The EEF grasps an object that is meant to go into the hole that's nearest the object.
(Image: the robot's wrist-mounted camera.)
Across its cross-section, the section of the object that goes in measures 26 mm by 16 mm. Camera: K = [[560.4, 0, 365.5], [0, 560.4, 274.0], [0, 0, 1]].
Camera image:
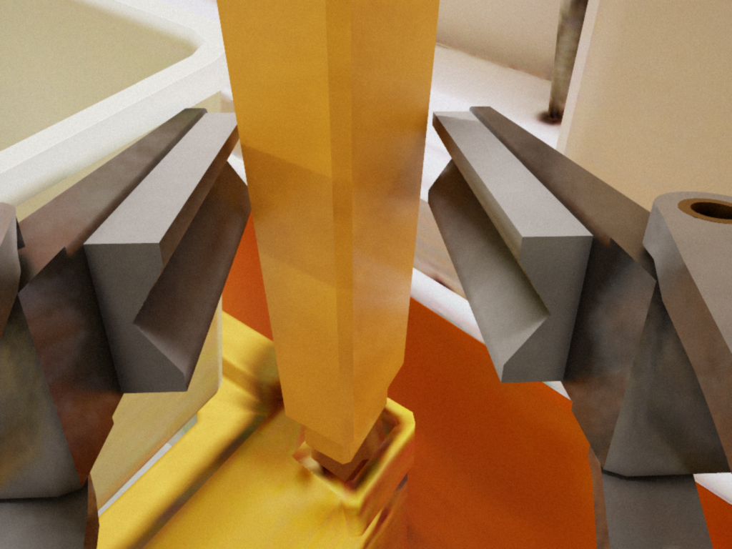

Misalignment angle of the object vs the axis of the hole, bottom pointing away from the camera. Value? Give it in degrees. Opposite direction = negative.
1
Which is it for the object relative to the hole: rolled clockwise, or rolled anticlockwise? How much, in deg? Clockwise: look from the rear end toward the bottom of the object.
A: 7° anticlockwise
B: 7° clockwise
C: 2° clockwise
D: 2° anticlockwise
A
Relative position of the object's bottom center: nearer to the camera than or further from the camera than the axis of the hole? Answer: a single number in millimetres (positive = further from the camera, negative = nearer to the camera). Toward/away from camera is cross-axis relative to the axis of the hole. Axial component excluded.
0.4
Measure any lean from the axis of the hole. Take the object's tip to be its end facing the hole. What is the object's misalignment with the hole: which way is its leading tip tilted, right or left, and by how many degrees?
Left, 3 degrees
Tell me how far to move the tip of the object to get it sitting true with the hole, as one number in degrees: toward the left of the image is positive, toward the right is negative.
-3°
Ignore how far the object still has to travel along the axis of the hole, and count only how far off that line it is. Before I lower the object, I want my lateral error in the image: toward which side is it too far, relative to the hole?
The left.
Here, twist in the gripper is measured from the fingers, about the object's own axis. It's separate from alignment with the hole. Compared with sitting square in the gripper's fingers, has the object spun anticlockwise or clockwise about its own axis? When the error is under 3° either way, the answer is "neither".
Clockwise
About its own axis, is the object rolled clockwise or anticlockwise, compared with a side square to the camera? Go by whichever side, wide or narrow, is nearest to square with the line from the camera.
Clockwise
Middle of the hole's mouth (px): x=354, y=436
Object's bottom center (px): x=346, y=419
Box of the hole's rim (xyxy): [305, 393, 400, 485]
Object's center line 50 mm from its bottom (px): x=344, y=312
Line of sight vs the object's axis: 31°
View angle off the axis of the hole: 30°
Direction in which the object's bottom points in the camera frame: [-0.01, 0.71, 0.71]
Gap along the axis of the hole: 9.8 mm
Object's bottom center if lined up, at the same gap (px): x=352, y=420
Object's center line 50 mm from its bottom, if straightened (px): x=332, y=311
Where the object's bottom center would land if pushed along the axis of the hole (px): x=348, y=436
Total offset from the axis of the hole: 1.7 mm
